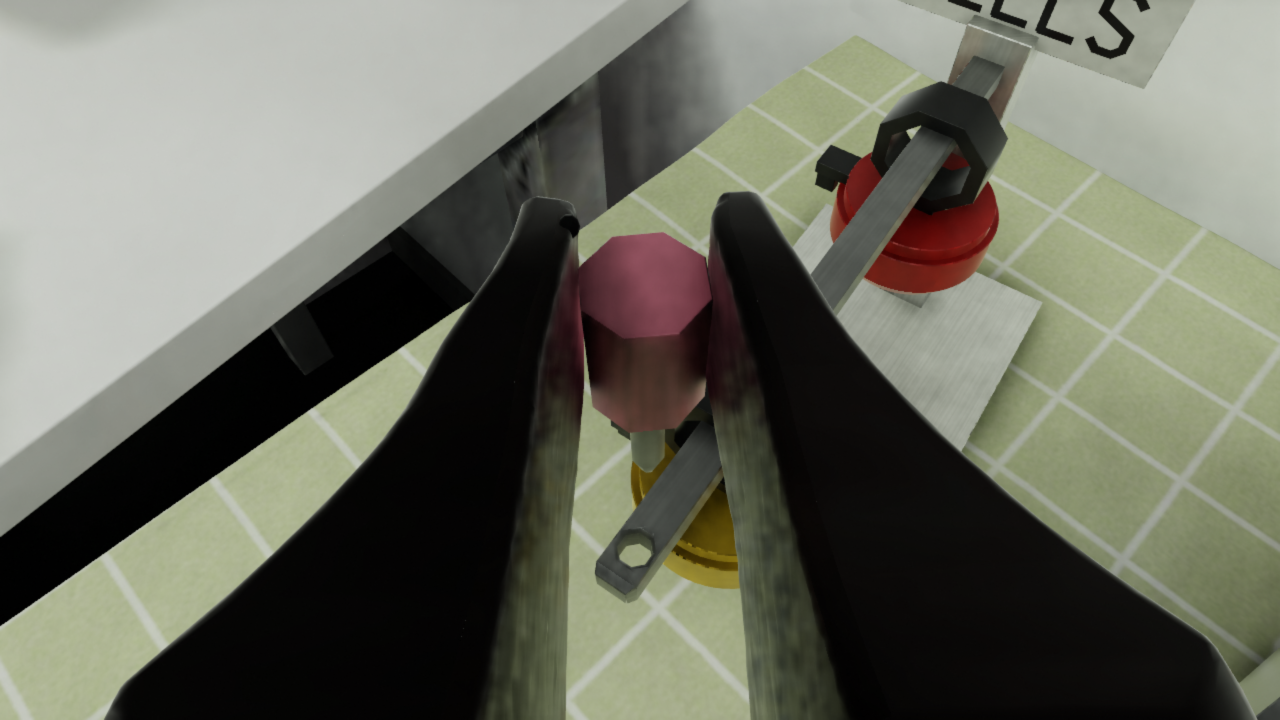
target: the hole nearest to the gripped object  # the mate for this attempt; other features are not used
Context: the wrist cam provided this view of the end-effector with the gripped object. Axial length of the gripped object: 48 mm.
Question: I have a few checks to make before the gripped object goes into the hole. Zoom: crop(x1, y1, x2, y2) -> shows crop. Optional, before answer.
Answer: crop(520, 320, 840, 640)
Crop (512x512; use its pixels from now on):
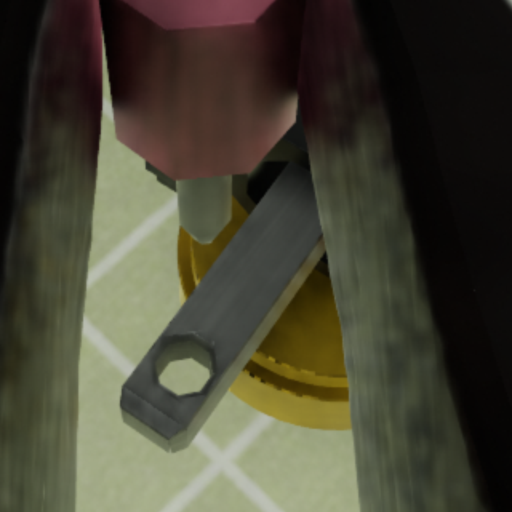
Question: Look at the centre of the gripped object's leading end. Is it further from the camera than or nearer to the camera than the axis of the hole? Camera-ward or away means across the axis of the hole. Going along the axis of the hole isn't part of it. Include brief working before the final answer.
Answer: Bottom at [204, 235], hole at [183, 365]
Gap along the axis ≈ 26.6 mm
Pushed straight in, it lands at [206, 337]
Its miss has a component of 26.9 px further from the camera
Scale that way ≈ 8.19 px/mm
Offset = 26.9 / 8.19 = 3.3 mm
Final answer: Further
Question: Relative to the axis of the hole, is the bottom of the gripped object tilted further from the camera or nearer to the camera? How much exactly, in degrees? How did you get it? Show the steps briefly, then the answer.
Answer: If it were straight, the gripped object would be seen about 26° from end-on
It's seen about 26° from end-on
Its back end leans 26 - 26 = 0°
Final answer: 0°
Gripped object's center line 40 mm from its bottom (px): [200, 4]
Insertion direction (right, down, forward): [0.02, 0.55, 0.83]
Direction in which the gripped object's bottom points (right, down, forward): [0.02, 0.54, 0.84]
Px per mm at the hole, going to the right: 8.7
